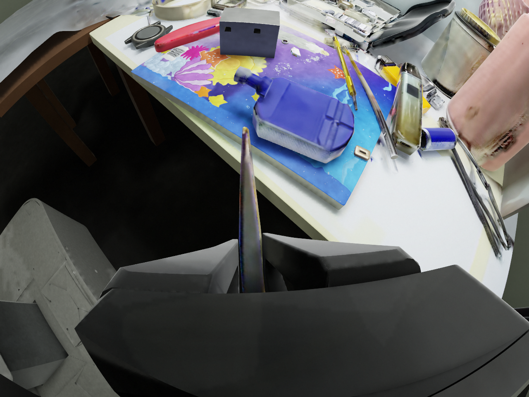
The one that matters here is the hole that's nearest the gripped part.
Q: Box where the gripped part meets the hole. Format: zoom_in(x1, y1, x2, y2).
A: zoom_in(140, 0, 340, 200)
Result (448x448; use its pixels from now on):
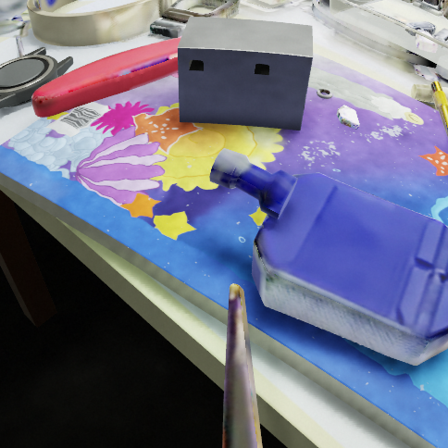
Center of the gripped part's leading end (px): [235, 284]
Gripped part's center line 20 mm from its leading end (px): [239, 369]
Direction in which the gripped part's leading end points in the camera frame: [-0.06, -0.99, 0.13]
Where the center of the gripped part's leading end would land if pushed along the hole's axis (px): [262, 53]

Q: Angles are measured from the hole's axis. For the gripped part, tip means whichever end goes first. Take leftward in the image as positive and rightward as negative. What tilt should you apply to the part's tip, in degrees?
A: -7°

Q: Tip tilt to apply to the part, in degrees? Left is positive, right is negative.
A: -7°

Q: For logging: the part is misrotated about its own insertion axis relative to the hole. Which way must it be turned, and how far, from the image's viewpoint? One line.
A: clockwise 22 degrees

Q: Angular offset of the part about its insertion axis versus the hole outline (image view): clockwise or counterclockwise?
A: counterclockwise

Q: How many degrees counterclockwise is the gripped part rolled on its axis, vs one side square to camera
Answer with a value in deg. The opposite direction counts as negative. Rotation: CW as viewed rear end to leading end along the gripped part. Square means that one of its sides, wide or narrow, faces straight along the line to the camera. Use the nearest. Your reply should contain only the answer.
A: 19

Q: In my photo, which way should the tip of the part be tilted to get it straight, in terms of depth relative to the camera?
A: Away from the camera

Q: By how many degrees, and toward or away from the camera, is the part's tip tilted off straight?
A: 13 degrees, toward the camera.

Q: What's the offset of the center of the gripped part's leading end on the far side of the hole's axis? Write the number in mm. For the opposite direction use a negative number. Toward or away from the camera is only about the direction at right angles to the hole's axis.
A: -7

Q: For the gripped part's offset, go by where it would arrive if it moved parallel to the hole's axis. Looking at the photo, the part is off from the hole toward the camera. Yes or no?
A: Yes
